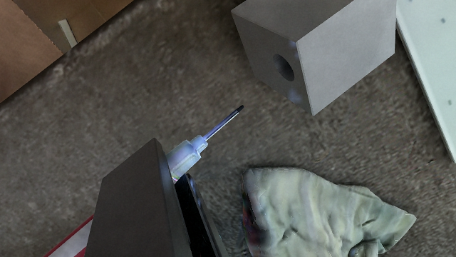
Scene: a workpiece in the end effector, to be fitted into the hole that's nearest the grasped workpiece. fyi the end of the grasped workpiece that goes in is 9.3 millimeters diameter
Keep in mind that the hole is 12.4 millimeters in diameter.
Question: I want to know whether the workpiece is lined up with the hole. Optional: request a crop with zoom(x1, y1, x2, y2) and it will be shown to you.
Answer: zoom(140, 0, 350, 210)
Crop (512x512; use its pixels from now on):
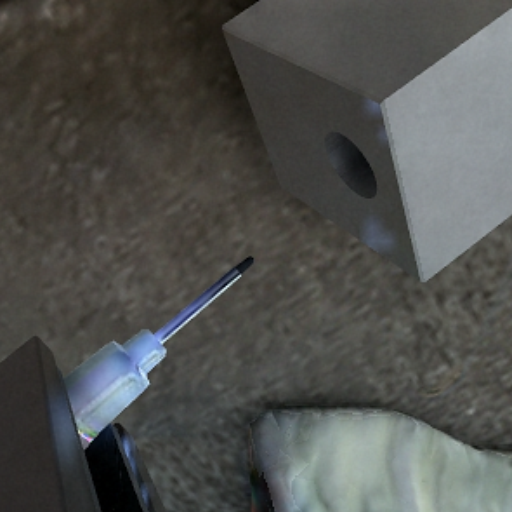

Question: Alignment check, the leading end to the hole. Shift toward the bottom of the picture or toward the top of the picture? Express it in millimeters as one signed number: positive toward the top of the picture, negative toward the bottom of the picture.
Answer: 2.6

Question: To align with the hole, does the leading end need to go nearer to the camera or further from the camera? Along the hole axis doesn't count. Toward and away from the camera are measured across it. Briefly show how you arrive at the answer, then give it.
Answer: Leading end at (253, 257), hole at (350, 165)
Gap along the axis ≈ 21.9 mm
Pushed straight in, it lands at (364, 176)
Its miss has a component of 5.4 px nearer to the camera
Scale that way ≈ 2.6 px/mm
Offset = 5.4 / 2.6 = 2.1 mm
Answer: Further

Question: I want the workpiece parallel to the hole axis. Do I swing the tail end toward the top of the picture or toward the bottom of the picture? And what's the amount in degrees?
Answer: Up, 4°

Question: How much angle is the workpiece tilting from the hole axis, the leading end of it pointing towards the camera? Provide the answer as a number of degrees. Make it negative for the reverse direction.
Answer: 3

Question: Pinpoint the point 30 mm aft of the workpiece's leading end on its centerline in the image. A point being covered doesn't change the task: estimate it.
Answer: (100, 388)

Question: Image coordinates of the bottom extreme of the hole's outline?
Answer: (373, 197)

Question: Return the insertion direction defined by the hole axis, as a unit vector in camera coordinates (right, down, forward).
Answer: [0.79, -0.59, 0.15]

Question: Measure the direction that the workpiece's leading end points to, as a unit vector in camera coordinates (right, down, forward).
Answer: [0.76, -0.65, 0.09]

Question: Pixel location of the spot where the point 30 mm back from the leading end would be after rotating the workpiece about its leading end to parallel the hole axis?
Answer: (91, 377)
